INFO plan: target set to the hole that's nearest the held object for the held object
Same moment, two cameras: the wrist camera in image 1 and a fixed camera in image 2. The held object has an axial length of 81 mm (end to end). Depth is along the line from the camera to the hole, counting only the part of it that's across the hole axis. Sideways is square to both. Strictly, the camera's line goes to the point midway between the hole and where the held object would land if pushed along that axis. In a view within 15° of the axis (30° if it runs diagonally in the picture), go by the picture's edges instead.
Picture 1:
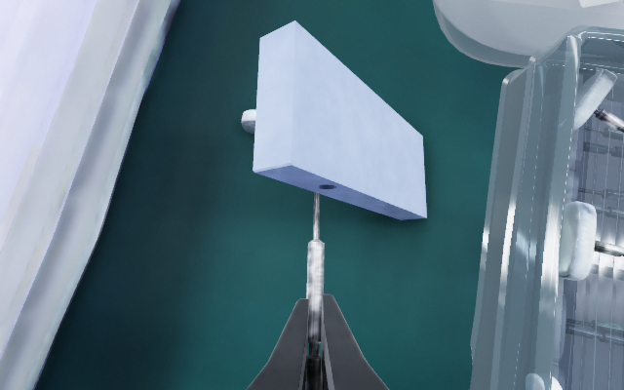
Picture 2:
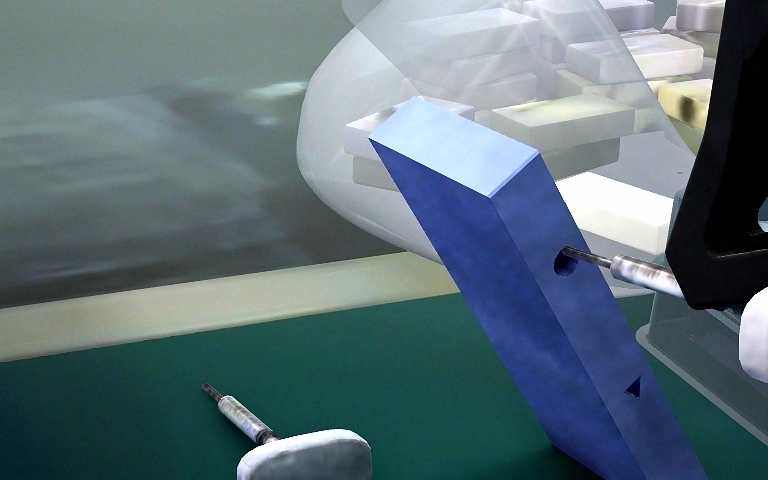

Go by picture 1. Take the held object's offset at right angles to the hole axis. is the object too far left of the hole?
yes

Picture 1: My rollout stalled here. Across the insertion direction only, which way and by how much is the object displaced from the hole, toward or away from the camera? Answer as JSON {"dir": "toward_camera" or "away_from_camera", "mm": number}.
{"dir": "toward_camera", "mm": 5}

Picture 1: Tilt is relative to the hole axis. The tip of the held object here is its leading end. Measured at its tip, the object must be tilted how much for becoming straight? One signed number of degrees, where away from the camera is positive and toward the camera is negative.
-8°

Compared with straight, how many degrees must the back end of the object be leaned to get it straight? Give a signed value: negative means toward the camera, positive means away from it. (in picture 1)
+8°

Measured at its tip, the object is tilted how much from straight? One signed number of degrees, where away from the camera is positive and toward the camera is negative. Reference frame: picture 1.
+8°
